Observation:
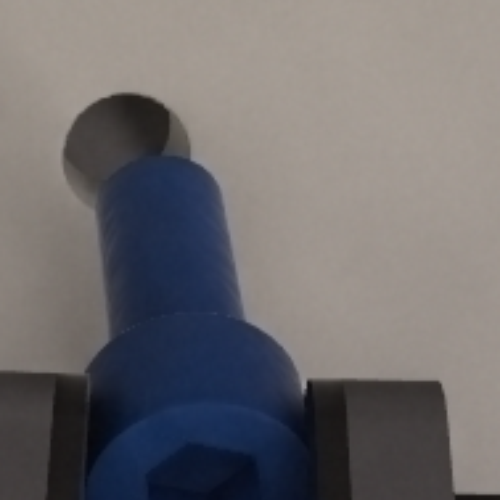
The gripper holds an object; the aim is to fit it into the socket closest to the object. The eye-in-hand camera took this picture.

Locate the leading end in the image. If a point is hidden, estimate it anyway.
[159, 204]

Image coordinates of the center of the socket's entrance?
[126, 156]

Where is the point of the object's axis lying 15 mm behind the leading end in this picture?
[181, 355]

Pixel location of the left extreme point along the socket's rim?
[63, 158]

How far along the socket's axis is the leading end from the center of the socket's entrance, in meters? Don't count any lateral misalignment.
Hard to tell from nearly end-on: about 0.0160 to 0.0330 m. A side view would settle it.

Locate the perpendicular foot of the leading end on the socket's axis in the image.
[158, 231]

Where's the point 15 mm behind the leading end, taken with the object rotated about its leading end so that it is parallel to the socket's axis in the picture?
[186, 264]

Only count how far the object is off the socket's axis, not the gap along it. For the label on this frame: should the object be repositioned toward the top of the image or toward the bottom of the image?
Bottom

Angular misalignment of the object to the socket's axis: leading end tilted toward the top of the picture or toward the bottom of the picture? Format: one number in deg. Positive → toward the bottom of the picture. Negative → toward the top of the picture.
-21

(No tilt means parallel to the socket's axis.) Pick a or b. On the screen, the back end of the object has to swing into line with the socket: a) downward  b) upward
b

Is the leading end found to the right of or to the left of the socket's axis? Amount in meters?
0.0000 m

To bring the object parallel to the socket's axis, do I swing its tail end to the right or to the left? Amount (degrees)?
1 deg right

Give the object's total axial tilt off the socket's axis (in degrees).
21
